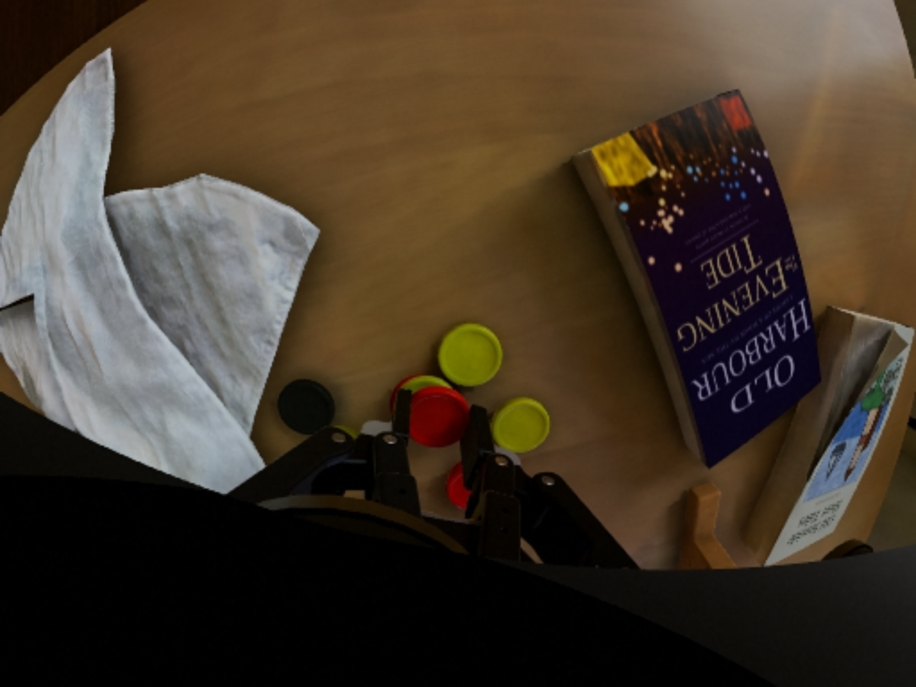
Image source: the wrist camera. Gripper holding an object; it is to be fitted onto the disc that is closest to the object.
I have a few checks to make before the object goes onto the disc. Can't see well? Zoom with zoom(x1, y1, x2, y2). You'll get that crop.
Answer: zoom(360, 290, 540, 470)
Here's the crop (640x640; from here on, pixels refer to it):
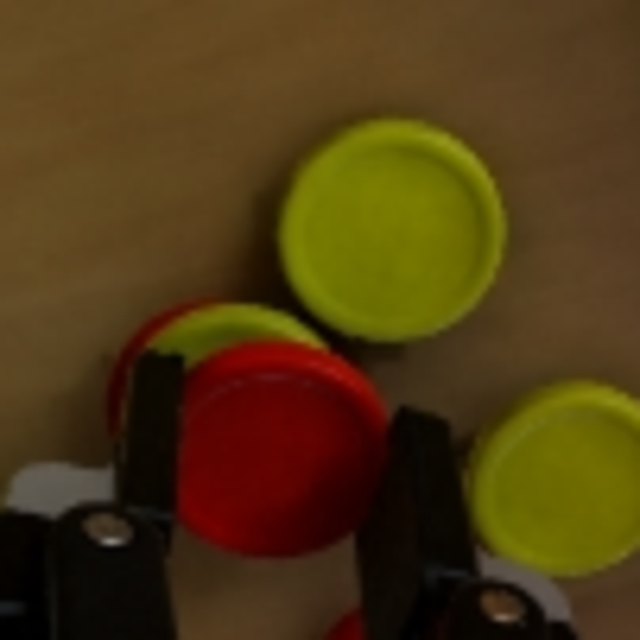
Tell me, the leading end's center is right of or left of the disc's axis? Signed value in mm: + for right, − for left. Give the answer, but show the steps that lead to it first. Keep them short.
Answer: Leading end at (271, 441), disc at (235, 421)
Gap along the axis ≈ 10.0 mm
Pushed straight on, it lands at (271, 409)
Its miss has a component of 35.7 px right
Scale that way ≈ 7.15 px/mm
Offset = 35.7 / 7.15 = 5.0 mm
Answer: 5.0
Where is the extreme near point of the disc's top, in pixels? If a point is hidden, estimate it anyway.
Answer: (237, 316)
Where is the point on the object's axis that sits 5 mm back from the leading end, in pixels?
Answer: (272, 461)
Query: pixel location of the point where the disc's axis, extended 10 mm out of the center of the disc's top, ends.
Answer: (234, 455)
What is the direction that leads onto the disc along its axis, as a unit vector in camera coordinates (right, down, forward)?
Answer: [-0.05, -0.31, 0.95]
